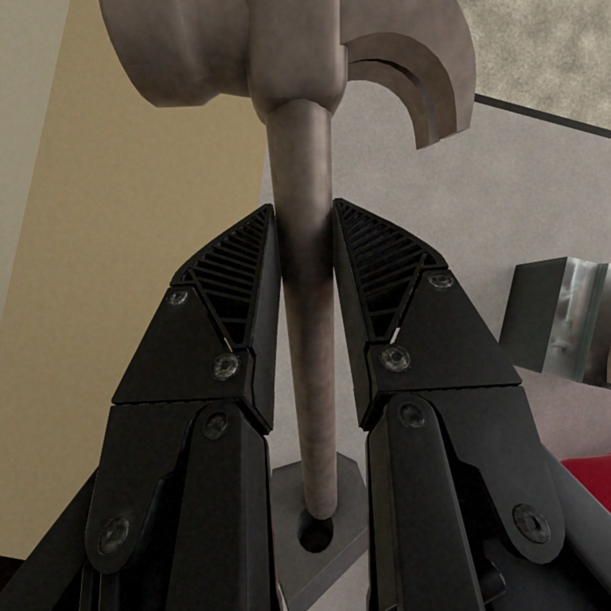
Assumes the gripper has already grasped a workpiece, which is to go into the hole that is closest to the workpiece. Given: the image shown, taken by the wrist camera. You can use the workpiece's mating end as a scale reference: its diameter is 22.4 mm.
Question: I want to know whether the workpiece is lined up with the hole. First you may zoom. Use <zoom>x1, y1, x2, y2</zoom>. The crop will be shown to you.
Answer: <zoom>180, 380, 400, 600</zoom>
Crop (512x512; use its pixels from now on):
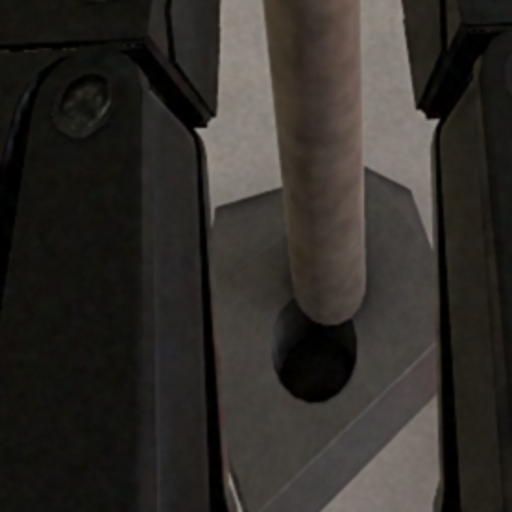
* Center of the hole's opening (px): (313, 342)
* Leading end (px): (328, 279)
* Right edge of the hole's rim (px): (357, 336)
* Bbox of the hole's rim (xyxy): [270, 291, 357, 402]
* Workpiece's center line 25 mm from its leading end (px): (325, 228)
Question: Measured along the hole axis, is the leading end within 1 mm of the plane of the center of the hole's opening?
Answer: Yes
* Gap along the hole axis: 0.7 mm
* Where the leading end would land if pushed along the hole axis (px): (328, 280)
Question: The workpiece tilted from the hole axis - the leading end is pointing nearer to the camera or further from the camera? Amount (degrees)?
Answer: 1 deg further
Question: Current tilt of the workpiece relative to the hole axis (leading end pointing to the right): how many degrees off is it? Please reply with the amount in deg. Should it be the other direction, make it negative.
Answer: -1
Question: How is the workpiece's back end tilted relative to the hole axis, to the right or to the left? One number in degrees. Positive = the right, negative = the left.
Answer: 1
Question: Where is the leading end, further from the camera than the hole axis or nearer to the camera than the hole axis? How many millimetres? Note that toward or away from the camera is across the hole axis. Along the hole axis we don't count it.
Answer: 14.3 mm further
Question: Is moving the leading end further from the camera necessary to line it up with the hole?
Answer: No
